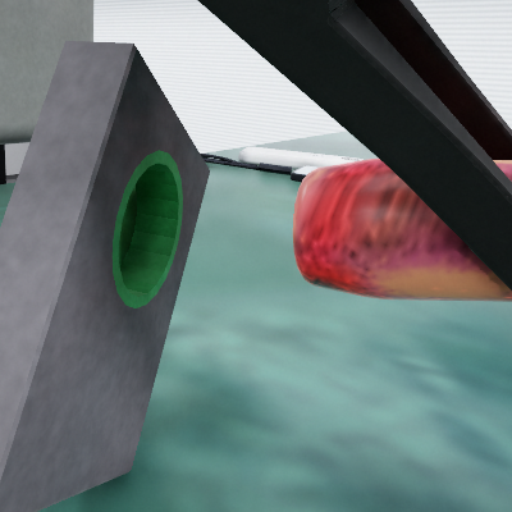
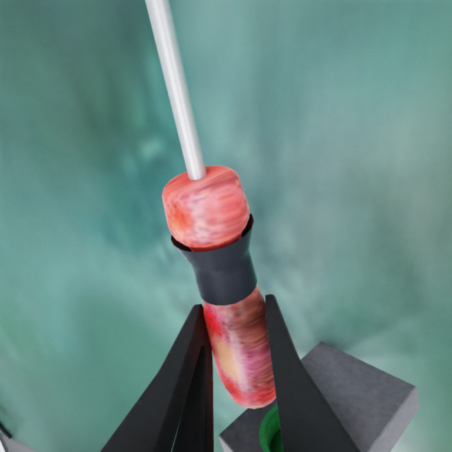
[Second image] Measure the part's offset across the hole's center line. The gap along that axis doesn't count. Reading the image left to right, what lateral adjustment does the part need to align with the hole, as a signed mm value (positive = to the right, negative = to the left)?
+12 mm

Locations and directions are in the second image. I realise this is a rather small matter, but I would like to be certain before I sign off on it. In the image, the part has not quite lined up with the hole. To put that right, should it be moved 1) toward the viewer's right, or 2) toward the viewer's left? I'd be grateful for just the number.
1

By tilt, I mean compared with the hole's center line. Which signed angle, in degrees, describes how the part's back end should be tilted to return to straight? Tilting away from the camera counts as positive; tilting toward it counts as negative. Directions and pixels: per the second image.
+12°

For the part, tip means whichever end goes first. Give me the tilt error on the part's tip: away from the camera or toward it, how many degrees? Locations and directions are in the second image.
Away from the camera, 12°

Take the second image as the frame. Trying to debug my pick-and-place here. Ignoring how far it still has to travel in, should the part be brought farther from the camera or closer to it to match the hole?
Closer

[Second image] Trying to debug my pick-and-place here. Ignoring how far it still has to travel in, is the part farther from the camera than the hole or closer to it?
Farther
